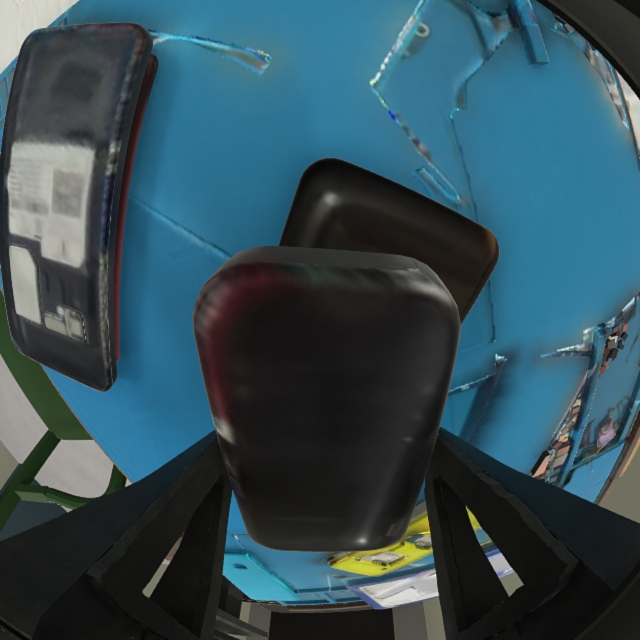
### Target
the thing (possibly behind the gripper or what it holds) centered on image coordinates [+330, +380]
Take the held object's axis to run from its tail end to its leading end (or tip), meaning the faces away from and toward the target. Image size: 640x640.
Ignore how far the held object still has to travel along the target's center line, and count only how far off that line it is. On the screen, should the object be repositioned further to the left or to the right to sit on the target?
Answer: It should be repositioned further to the left.

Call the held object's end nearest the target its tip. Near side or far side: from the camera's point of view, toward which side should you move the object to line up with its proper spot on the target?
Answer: Near side

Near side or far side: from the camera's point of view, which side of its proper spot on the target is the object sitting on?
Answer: Far side

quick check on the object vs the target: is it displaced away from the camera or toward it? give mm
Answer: away from the camera, 7.5 mm
